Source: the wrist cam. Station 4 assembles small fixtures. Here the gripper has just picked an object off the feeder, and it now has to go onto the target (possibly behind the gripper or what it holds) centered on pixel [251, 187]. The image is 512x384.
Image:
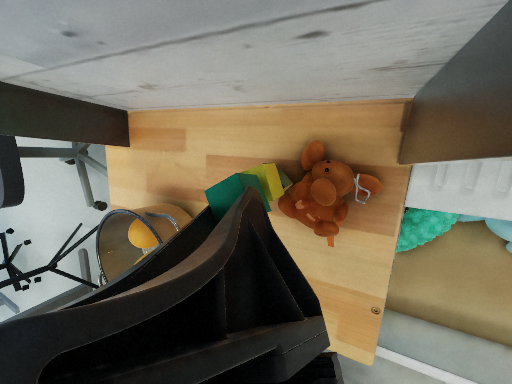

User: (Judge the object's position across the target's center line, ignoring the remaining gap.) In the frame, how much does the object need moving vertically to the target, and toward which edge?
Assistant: 8.3 mm, toward the top edge
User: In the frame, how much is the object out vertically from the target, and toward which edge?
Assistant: 8.3 mm, toward the bottom edge
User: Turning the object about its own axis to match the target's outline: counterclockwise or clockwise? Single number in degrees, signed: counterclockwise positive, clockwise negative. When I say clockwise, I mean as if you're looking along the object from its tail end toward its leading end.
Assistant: -9
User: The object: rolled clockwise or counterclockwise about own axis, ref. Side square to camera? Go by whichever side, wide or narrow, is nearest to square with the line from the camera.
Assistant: counterclockwise
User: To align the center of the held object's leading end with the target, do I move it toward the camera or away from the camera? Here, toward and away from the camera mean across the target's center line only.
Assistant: toward
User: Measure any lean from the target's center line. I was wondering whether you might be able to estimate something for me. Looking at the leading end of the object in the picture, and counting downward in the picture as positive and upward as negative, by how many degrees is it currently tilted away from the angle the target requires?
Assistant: +7°
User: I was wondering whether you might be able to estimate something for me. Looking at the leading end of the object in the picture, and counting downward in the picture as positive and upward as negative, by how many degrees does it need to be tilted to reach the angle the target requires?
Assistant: -7°
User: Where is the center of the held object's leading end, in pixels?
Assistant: (248, 200)
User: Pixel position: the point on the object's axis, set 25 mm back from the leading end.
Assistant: (230, 202)
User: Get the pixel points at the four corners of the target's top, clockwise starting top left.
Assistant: (230, 175), (262, 163), (274, 200), (240, 209)
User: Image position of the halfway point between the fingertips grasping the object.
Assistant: (233, 198)
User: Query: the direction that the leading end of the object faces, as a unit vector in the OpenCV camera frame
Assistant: [0.44, -0.03, 0.90]
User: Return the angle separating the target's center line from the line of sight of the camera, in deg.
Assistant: 27 deg
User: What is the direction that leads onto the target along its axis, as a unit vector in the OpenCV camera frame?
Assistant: [0.41, -0.16, 0.90]
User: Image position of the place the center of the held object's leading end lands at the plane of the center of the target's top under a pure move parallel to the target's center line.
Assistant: (251, 199)
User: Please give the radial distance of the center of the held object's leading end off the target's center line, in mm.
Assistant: 9.0 mm
